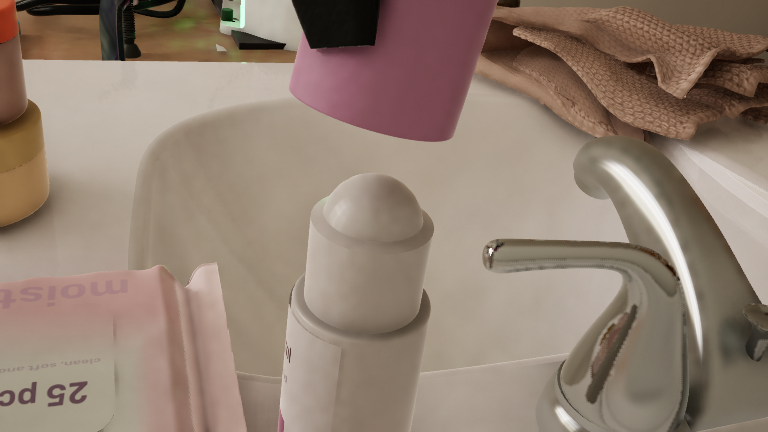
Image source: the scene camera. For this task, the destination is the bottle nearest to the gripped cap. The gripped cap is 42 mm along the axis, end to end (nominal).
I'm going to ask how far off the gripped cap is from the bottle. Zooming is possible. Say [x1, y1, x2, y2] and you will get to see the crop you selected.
[200, 0, 530, 330]
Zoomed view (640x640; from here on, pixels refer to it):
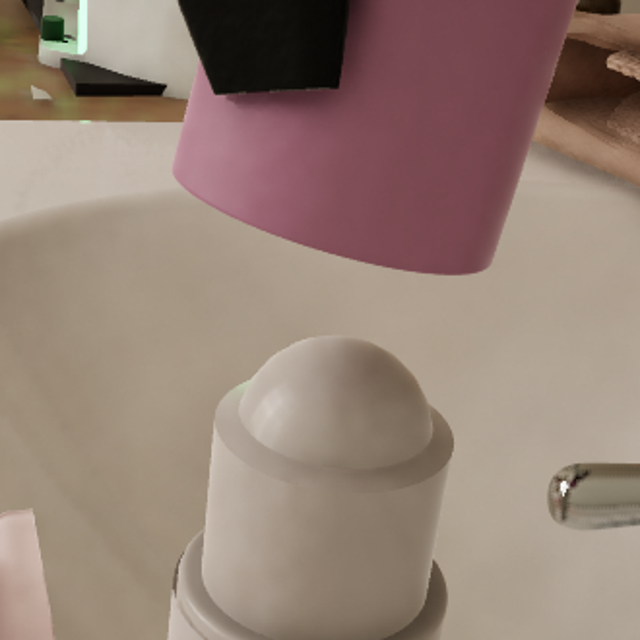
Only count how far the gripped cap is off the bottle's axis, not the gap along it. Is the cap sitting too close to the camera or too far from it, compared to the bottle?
Too close
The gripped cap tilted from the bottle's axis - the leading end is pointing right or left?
Left
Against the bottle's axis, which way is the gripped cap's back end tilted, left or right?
Right
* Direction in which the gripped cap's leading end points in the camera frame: [-0.28, 0.90, 0.34]
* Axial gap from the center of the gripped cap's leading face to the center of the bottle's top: 19.8 mm
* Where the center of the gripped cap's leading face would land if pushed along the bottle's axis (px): [313, 370]
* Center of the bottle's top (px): [346, 347]
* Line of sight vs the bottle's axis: 63 deg
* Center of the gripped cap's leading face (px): [333, 214]
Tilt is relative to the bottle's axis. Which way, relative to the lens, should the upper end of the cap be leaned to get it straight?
Toward the lens
